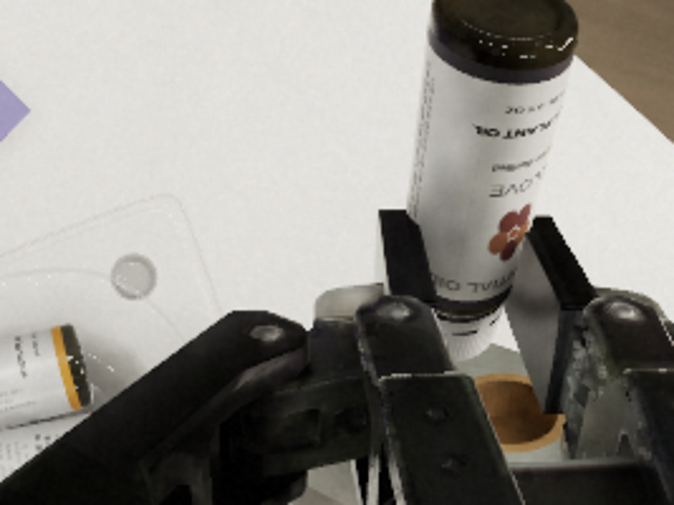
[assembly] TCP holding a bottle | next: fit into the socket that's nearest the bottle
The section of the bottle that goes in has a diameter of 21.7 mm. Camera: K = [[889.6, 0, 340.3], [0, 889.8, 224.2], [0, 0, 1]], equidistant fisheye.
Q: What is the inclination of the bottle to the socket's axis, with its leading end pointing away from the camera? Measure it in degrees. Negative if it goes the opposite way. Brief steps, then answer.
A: If it were straight, the bottle would be seen about 57° from end-on
It's seen about 39° from end-on
Its rear end leans 57 - 39 = 18° toward the camera, so its leading end points away from the camera
So: 18
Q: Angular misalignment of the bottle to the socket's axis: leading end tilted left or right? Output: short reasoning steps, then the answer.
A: Leading end at (446, 323)
50 mm back along its center line: (481, 146)
If it were straight, that would be at (452, 101)
The difference has a component of 32.9 px right
At about 5.46 px/mm, that's 32.9 / 5.46 = 6.0 mm
Its rear end leans asin(6.0 / 50) = 7° that way, so its leading end points left
So: left
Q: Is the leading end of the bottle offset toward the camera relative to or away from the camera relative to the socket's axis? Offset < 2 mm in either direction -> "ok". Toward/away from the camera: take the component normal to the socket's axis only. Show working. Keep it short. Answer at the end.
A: Leading end at (446, 323), socket at (506, 410)
Gap along the axis ≈ 27.3 mm
Pushed straight in, it lands at (443, 421)
Its miss has a component of 14.3 px toward the camera
Scale that way ≈ 2.67 px/mm
Offset = 14.3 / 2.67 = 5.4 mm
So: toward
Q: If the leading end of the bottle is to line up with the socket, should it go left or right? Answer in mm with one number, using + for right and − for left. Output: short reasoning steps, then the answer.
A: Leading end at (446, 323), socket at (506, 410)
Gap along the axis ≈ 27.3 mm
Pushed straight in, it lands at (443, 421)
Its miss has a component of 62.9 px left
Scale that way ≈ 4.26 px/mm
Offset = 62.9 / 4.26 = 14.8 mm
So: 14.8
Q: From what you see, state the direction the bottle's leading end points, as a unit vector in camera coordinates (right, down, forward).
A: [-0.04, 0.70, 0.71]
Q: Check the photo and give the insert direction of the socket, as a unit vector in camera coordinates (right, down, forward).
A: [0.03, 0.89, 0.45]
